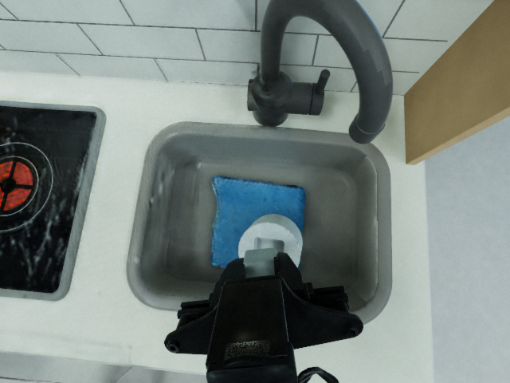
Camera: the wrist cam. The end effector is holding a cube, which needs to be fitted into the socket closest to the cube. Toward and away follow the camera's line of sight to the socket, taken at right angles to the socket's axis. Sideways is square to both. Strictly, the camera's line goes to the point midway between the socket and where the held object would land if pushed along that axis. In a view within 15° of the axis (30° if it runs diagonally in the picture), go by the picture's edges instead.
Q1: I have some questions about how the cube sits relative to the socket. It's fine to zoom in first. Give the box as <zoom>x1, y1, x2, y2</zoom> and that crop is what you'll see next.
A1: <zoom>220, 200, 320, 300</zoom>
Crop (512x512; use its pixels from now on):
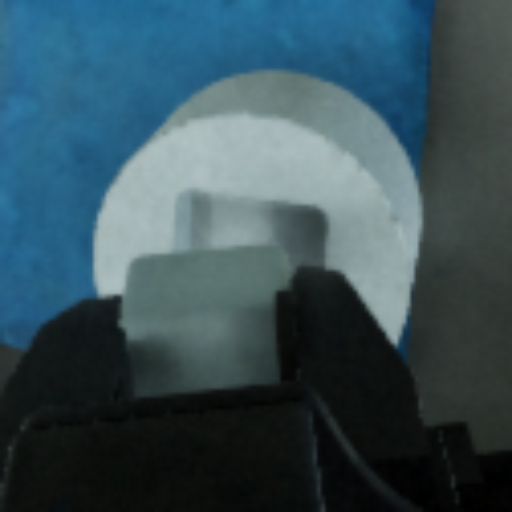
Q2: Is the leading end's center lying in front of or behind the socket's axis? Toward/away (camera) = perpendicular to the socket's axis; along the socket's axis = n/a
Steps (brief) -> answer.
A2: Leading end at [214, 320], socket at [246, 272]
Gap along the axis ≈ 30.3 mm
Pushed straight in, it lands at [250, 252]
Its miss has a component of 19.4 px toward the viewer
Scale that way ≈ 5.3 px/mm
Offset = 19.4 / 5.3 = 3.7 mm
=> in front
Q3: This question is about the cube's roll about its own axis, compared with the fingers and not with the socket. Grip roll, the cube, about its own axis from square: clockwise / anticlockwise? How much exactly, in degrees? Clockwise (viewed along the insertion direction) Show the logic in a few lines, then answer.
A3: Across its leading end, its midline runs from [137, 327] to [293, 312]
Square in the fingers, that would run from [137, 328] to [293, 311]
So it's rolled about 1° clockwise
=> clockwise, 1 deg
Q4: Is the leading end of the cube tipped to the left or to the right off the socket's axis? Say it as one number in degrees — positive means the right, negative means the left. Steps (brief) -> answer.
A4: Leading end at [214, 320]
20 mm back along its center line: [213, 384]
If it were straight, that would be at [185, 376]
The difference has a component of 28.5 px to the right
At about 7.24 px/mm, that's 28.5 / 7.24 = 3.9 mm
Its tail end leans asin(3.9 / 20) = 11° that way, so its leading end points to the left
=> -11
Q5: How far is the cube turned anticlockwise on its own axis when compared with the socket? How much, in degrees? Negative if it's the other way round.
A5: 10
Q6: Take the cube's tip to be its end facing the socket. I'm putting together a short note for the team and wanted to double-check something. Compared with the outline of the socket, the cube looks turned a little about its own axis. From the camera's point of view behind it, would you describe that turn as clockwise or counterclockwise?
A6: Counterclockwise
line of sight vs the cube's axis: 26 deg
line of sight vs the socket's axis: 23 deg
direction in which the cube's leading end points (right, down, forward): [0.04, -0.18, 0.98]
